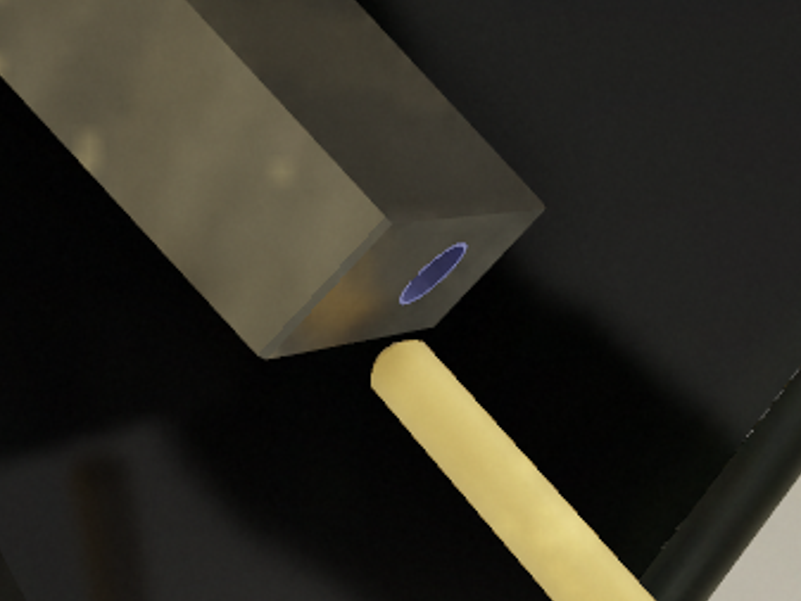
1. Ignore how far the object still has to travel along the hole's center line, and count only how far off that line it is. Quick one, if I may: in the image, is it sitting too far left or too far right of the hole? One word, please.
left
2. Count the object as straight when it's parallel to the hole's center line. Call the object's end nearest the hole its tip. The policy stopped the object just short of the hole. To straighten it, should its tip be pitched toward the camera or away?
Its tip should be pitched toward the camera.
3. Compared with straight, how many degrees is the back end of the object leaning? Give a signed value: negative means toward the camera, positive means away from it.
-17.7°
